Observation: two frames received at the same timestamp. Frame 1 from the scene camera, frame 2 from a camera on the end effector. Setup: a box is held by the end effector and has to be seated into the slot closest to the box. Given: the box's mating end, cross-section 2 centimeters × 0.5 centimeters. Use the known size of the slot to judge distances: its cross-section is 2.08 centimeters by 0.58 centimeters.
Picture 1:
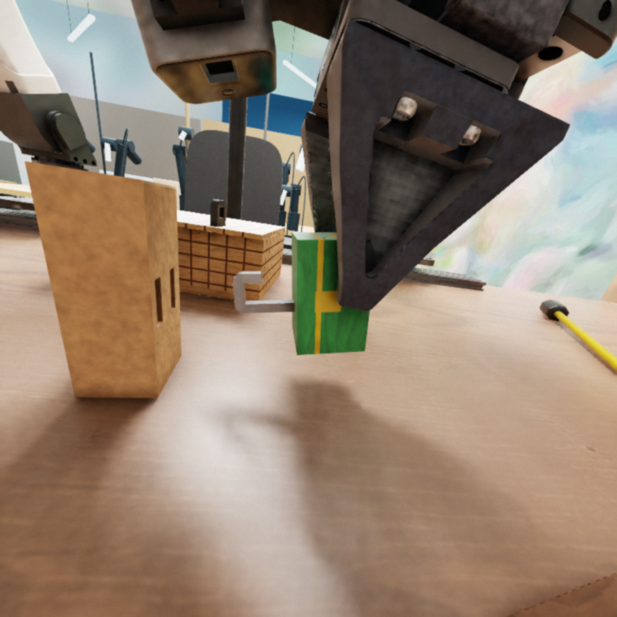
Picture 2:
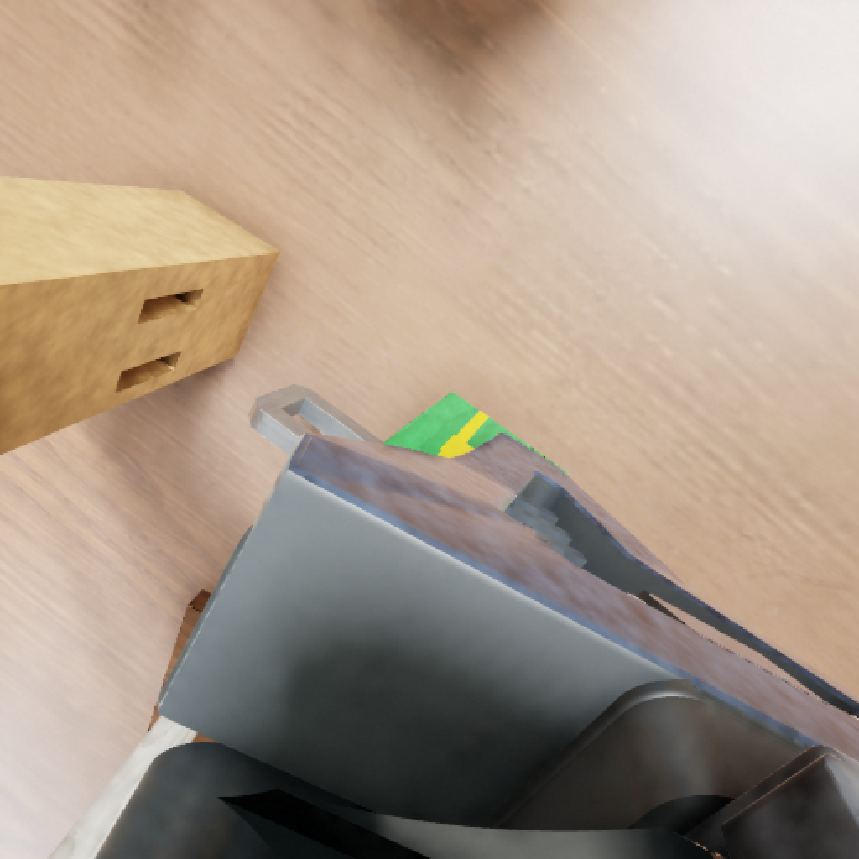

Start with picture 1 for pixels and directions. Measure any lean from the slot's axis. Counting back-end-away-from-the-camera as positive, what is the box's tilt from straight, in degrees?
-4 degrees
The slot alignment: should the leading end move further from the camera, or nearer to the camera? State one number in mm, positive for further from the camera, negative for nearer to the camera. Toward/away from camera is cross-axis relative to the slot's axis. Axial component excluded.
+6.0
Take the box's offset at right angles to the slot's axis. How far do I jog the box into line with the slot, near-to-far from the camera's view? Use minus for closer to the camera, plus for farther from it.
+6.0 mm
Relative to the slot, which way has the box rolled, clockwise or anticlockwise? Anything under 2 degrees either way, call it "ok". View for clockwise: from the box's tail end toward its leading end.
ok
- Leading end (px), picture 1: (234, 292)
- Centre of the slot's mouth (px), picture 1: (172, 289)
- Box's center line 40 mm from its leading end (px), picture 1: (316, 291)
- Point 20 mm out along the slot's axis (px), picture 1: (216, 293)
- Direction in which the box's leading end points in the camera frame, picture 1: [-0.99, 0.03, -0.13]
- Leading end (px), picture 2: (271, 398)
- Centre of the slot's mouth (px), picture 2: (172, 305)
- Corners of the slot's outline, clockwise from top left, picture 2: (144, 299), (204, 288), (196, 309), (136, 324)
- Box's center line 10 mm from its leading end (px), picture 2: (307, 425)
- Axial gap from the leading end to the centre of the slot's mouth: 29.3 mm
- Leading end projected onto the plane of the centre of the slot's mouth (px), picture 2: (157, 328)
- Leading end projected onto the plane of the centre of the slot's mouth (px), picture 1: (168, 287)
